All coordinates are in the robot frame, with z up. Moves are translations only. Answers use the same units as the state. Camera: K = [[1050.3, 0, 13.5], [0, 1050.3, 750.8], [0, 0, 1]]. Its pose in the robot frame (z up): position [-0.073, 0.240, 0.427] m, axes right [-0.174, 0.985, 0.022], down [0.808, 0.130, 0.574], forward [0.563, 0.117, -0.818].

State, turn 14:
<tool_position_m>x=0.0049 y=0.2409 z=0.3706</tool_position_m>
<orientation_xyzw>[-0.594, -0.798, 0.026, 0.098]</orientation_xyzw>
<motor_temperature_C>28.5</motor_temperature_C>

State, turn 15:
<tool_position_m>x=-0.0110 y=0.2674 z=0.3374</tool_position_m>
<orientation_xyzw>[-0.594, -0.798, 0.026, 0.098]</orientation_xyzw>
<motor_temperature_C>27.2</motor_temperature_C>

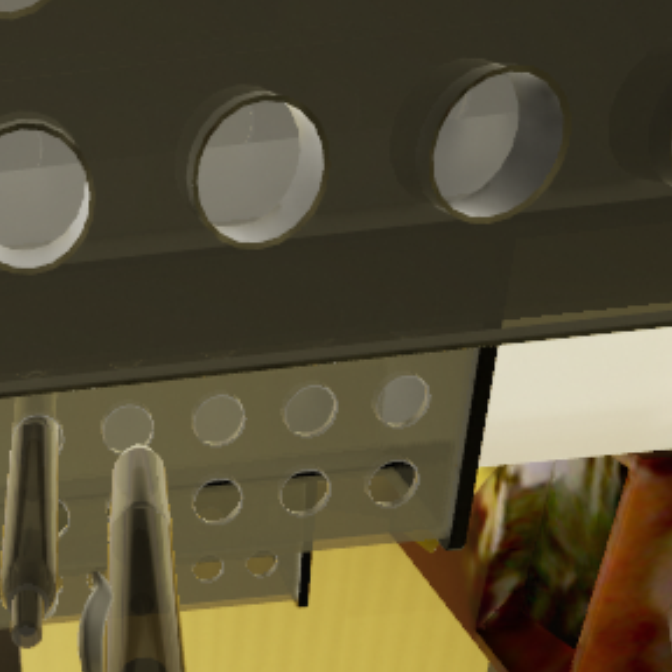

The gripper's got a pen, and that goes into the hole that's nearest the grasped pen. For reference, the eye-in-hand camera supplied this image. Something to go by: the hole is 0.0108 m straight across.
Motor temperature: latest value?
27.2 C

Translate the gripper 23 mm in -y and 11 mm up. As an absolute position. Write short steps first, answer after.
Now at x=-0.0110 y=0.2674 z=0.3374
Move by x=0.0000 y=-0.0230 z=0.0110
x: -0.0110 + 0.0000 = -0.0110
y: 0.2674 - 0.0230 = 0.2444
z: 0.3374 + 0.0110 = 0.3484
Answer: x=-0.0110 y=0.2444 z=0.3484

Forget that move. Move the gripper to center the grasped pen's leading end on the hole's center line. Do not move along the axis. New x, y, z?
x=-0.0101 y=0.2673 z=0.3374

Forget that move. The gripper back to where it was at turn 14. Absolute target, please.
x=0.0049 y=0.2409 z=0.3706
